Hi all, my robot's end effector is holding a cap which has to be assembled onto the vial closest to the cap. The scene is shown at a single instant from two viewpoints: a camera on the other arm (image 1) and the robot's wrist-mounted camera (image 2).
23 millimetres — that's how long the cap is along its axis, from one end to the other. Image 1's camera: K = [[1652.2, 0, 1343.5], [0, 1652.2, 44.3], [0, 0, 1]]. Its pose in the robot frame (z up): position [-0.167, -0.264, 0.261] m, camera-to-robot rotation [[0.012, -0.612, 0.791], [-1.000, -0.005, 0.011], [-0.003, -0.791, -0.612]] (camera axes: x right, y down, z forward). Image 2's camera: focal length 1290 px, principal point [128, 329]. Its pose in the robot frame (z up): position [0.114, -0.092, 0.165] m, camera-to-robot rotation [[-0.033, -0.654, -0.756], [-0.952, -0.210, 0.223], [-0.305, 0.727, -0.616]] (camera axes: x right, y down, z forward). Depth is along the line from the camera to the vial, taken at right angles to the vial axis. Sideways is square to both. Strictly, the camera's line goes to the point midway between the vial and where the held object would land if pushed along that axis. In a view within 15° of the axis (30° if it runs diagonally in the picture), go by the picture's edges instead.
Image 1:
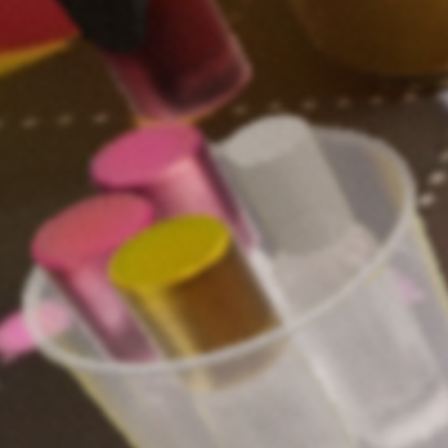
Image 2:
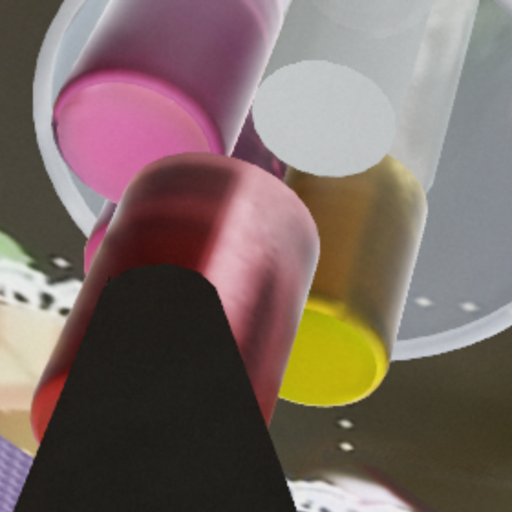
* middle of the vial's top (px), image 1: [266, 139]
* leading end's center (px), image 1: [192, 88]
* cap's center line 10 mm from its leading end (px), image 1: [165, 39]
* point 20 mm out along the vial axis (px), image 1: [216, 45]
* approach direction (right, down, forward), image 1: [0.00, 0.79, 0.61]
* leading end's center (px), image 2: [218, 231]
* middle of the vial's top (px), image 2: [322, 120]
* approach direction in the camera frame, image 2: [0.30, -0.73, 0.62]
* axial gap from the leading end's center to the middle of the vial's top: 13.1 mm
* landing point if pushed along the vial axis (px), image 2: [257, 130]
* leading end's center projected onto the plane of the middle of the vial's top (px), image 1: [225, 148]

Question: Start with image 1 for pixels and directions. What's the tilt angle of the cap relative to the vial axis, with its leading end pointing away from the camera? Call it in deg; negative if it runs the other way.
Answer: 0.3
